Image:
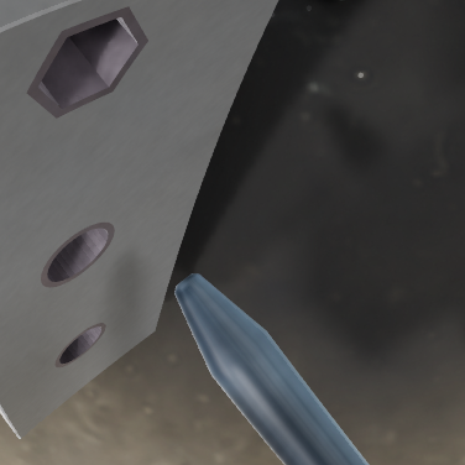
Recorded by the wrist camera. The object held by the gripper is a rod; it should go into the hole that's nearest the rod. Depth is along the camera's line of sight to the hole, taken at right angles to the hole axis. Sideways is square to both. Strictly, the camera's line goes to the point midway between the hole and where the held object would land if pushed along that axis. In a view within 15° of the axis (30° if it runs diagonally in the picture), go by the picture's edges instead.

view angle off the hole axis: 67°
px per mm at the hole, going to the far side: 1.8

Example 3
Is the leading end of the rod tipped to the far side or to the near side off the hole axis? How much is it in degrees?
near side, 14°
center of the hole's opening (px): (78, 255)
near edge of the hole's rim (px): (67, 244)
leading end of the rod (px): (183, 279)

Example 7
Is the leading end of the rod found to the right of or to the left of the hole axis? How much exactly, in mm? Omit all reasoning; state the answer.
right, 14.5 mm

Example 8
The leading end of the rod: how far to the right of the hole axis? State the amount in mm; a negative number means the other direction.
14.5
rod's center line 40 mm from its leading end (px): (297, 427)
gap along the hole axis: 21.4 mm
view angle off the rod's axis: 89°
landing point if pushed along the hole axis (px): (125, 206)
